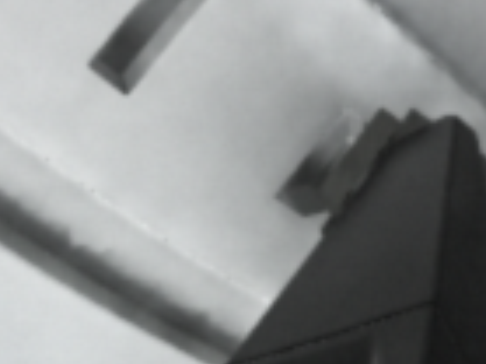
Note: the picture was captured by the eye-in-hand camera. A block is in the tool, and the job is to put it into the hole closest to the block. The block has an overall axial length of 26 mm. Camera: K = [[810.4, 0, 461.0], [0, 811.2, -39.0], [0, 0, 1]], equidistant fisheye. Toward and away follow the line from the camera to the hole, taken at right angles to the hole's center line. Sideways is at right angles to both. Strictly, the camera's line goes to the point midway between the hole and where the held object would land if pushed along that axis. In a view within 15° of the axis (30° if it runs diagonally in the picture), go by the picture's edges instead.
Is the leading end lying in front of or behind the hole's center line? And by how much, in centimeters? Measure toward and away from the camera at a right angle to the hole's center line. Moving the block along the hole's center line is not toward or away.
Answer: in front, 0.3 cm
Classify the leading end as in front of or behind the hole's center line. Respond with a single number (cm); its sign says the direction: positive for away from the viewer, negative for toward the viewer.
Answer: -0.3
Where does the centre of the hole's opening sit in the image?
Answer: (332, 168)
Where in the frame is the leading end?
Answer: (366, 165)
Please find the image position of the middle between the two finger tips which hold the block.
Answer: (460, 163)
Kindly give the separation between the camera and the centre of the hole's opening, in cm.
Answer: 13.2 cm
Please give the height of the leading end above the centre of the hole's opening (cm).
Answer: 1.2 cm
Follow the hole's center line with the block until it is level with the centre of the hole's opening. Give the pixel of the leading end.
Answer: (338, 138)
